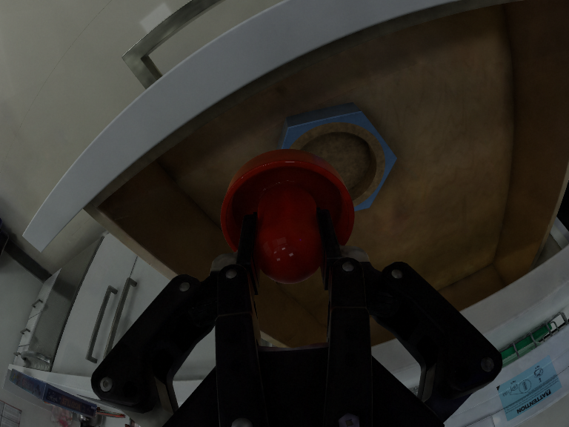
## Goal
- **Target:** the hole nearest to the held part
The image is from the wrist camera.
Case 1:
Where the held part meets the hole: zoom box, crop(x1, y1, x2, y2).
crop(110, 40, 440, 370)
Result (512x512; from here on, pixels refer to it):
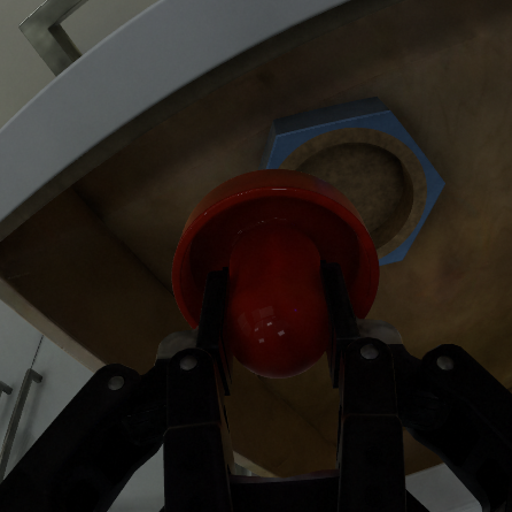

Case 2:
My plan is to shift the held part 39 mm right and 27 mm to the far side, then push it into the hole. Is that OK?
No. Tilt the held part's rear end 9.7° to the far side, pivoting on its leading end. Then make that move, and push it straight in.

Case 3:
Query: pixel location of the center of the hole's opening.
[349, 205]

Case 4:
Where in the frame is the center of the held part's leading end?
[274, 259]

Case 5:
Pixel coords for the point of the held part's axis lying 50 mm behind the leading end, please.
[279, 345]

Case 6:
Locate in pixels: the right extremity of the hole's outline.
[413, 189]

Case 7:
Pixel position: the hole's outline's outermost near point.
[336, 144]

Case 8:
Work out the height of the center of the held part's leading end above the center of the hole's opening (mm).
62 mm

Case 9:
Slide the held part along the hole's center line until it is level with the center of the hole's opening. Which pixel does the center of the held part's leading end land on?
[266, 182]
